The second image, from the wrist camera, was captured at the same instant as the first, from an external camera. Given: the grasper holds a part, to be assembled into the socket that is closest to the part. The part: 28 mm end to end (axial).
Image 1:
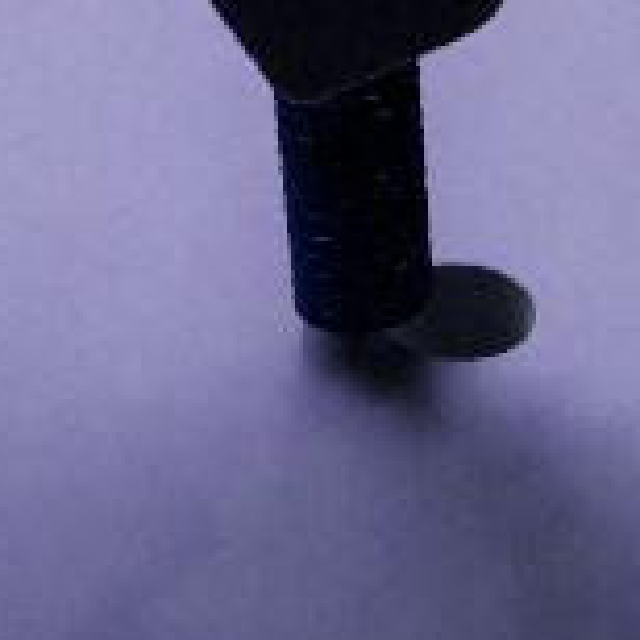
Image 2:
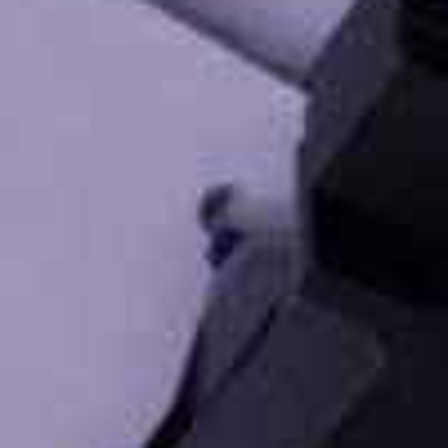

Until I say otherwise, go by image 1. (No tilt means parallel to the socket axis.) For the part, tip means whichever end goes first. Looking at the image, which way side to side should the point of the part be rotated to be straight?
Left
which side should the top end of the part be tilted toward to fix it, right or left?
right
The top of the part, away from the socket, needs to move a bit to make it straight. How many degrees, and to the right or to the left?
4° to the right
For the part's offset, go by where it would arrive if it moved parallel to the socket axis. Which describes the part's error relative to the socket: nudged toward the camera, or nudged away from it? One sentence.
It's nudged toward the camera.
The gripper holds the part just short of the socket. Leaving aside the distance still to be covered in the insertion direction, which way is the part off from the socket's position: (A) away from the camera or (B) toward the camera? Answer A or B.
B
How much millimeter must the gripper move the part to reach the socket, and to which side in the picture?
5.4 mm to the right
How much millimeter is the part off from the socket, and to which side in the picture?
5.4 mm to the left
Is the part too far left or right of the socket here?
left
